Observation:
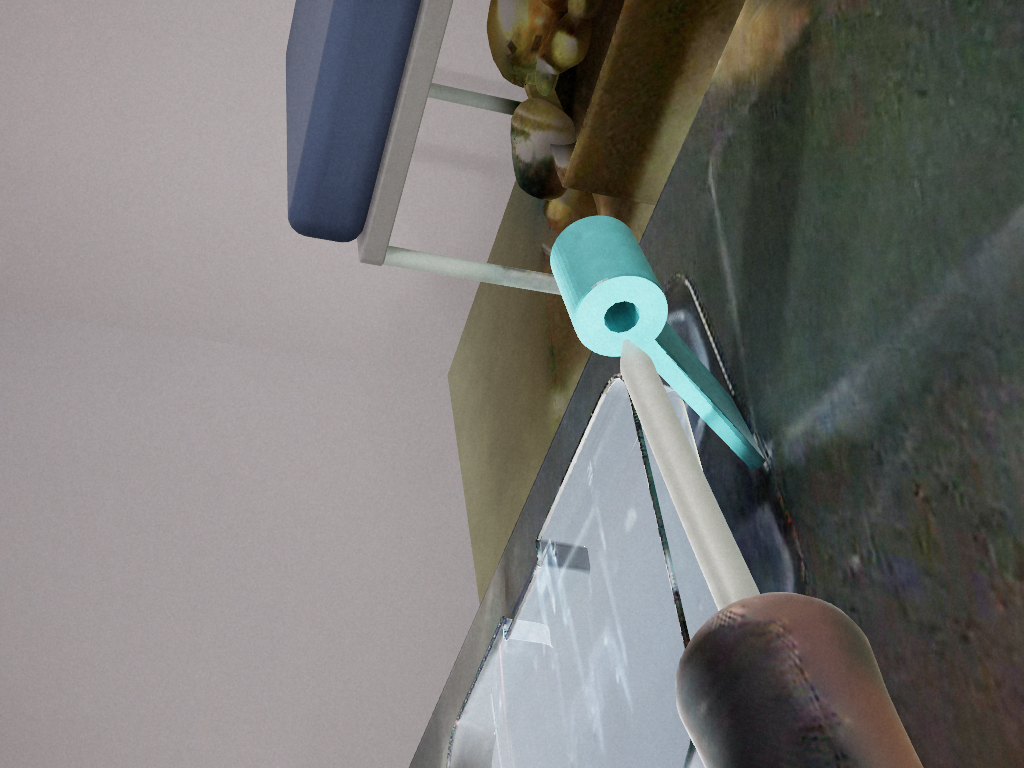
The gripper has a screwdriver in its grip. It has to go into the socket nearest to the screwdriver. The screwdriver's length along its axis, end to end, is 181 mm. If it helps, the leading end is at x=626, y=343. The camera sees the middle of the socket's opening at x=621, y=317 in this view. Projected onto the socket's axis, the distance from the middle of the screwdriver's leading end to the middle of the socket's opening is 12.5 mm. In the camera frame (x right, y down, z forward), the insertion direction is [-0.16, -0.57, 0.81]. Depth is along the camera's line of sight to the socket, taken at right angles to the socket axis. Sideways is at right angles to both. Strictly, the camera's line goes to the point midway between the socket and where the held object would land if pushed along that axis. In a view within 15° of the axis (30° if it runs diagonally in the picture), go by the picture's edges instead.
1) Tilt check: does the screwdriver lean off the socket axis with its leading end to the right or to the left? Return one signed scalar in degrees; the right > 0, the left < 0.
1
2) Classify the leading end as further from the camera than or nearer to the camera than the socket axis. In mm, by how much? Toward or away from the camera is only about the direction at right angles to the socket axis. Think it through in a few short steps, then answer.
Leading end at x=626, y=343, socket at x=621, y=317
Gap along the axis ≈ 12.5 mm
Pushed straight in, it lands at x=609, y=305
Its miss has a component of 15.4 px nearer to the camera
Scale that way ≈ 4.54 px/mm
Offset = 15.4 / 4.54 = 3.4 mm
Answer: 3.4 mm nearer
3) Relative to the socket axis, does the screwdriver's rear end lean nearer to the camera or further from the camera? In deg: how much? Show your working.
If it were straight, the screwdriver would be seen about 36° from end-on
It's seen about 31° from end-on
Its rear end leans 36 - 31 = 5° nearer to the camera, so its leading end points further from the camera
Answer: 5° nearer
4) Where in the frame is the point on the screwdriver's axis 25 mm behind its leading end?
x=658, y=420
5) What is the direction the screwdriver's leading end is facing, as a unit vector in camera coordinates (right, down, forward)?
[-0.12, -0.51, 0.85]
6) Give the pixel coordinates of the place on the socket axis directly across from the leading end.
x=638, y=354
